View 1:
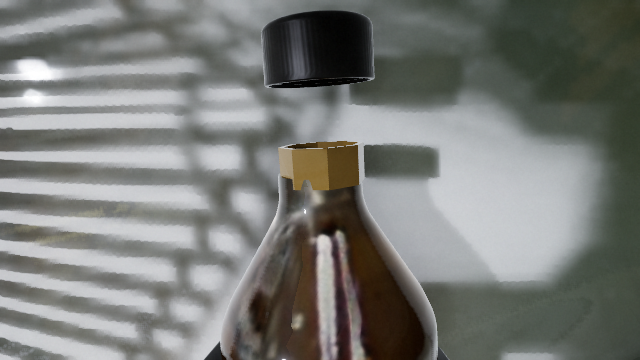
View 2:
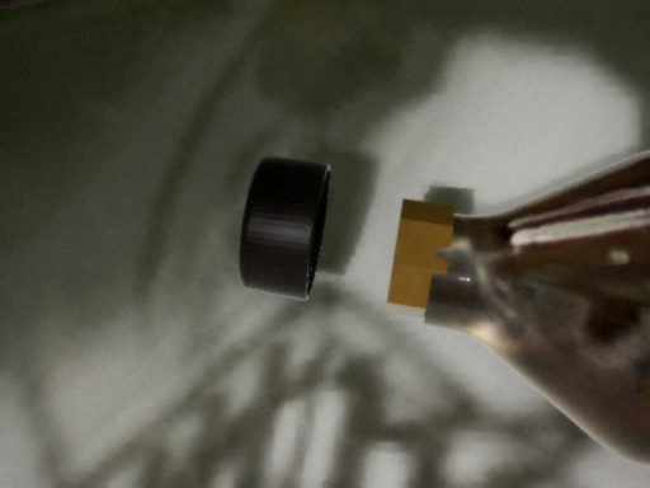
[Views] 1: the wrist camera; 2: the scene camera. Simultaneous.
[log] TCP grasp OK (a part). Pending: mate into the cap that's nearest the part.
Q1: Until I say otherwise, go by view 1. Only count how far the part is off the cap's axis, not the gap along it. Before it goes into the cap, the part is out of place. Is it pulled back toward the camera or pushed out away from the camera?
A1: Pushed out

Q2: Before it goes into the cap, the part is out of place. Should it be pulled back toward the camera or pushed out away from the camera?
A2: Pulled back

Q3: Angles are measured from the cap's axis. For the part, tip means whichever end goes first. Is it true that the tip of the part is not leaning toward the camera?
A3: Yes

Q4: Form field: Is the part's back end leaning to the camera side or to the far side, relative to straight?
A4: The back end leans 2° to the camera side.

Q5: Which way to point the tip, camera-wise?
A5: Toward the camera.
